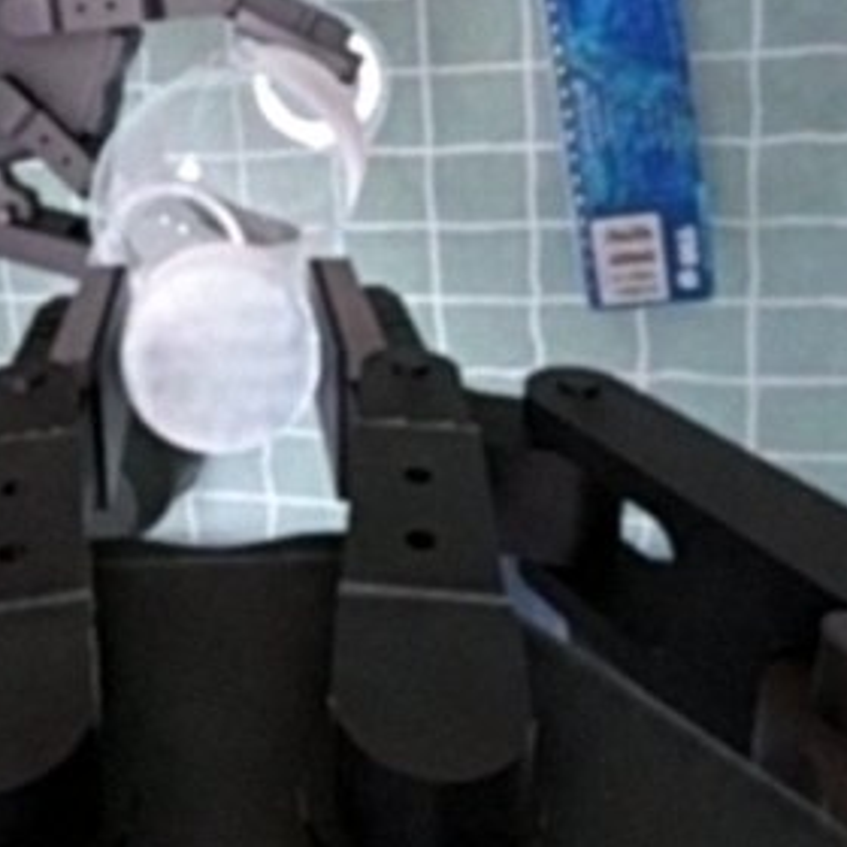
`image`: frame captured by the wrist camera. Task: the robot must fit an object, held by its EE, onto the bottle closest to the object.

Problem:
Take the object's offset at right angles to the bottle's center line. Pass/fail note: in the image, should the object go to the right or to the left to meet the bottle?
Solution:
To the left
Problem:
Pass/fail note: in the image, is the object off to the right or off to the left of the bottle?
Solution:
Off to the right
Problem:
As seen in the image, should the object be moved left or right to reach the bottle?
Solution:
Left
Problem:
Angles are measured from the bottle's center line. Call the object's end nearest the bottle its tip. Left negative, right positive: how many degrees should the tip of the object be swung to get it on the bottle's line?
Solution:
15°
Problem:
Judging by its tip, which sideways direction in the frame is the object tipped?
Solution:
Left
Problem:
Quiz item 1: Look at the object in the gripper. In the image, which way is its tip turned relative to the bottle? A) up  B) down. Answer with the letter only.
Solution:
B
